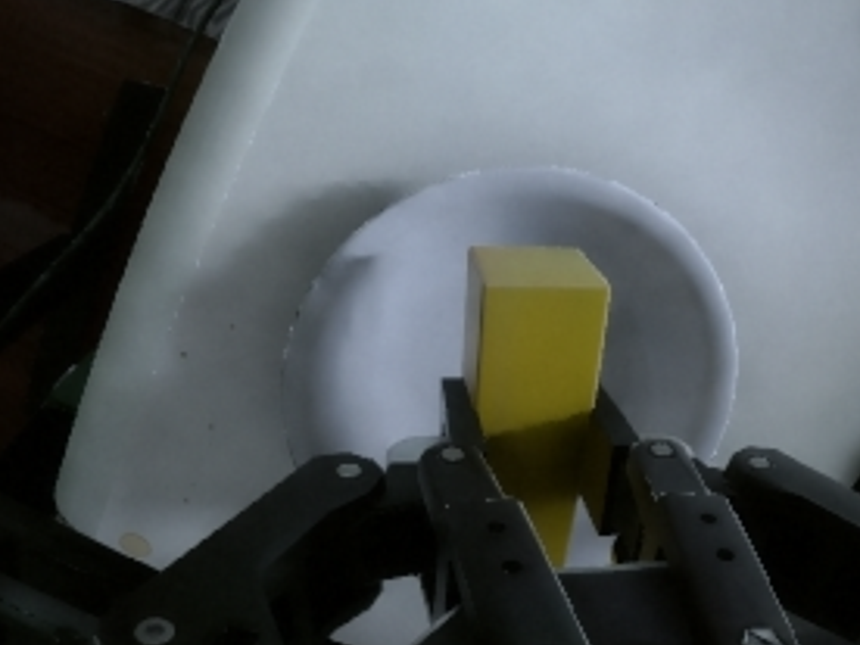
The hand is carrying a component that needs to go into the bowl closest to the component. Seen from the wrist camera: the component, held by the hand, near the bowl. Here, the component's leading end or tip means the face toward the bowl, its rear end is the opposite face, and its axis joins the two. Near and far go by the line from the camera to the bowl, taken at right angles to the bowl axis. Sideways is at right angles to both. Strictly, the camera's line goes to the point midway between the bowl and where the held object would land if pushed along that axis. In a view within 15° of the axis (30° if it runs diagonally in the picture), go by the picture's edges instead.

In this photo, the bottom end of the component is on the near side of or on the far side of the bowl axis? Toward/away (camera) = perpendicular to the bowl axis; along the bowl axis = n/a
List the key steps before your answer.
Leading end at (511, 401), bowl at (521, 407)
Gap along the axis ≈ 19.5 mm
Pushed straight in, it lands at (500, 370)
Its miss has a component of 42.1 px to the near side
Scale that way ≈ 3.14 px/mm
Offset = 42.1 / 3.14 = 13.4 mm
Answer: Near side
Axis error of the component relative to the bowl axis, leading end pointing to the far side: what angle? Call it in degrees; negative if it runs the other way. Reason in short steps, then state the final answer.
Leading end at (511, 401)
20 mm back along its center line: (525, 442)
If it were straight, that would be at (525, 439)
The difference has a component of 3.4 px to the far side
At about 3.71 px/mm, that's 3.4 / 3.71 = 0.9 mm
Its rear end leans asin(0.9 / 20) = 3° that way, so its leading end points to the near side
Answer: -3
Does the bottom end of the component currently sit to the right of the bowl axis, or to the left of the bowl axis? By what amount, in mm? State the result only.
Left, 2.0 mm
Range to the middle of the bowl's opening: 20.3 cm
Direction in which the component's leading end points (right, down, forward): [0.01, -0.40, 0.92]
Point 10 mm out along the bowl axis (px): (527, 423)
